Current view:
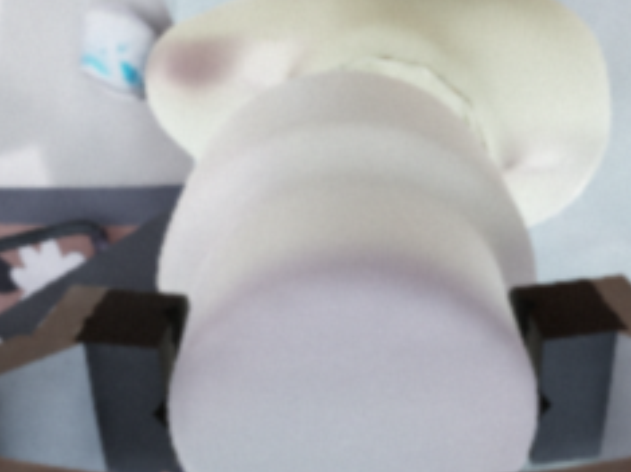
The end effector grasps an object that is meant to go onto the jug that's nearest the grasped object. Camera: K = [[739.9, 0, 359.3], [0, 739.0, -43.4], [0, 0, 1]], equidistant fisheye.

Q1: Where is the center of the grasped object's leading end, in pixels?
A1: [344, 219]
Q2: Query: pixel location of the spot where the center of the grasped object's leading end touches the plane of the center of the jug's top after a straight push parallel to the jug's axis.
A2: [381, 167]
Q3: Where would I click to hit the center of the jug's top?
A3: [378, 163]
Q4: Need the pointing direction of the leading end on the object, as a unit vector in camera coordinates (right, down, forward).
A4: [-0.03, 0.00, 1.00]
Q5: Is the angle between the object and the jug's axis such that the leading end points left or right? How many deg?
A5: left, 13°
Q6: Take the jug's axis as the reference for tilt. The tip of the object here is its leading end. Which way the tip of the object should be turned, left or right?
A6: It should be turned to the right.
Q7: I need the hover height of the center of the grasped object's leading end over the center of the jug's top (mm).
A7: 39.8 mm
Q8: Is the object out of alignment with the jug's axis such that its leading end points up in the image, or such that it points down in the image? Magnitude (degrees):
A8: up, 2°
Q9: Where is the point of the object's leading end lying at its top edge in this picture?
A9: [344, 68]
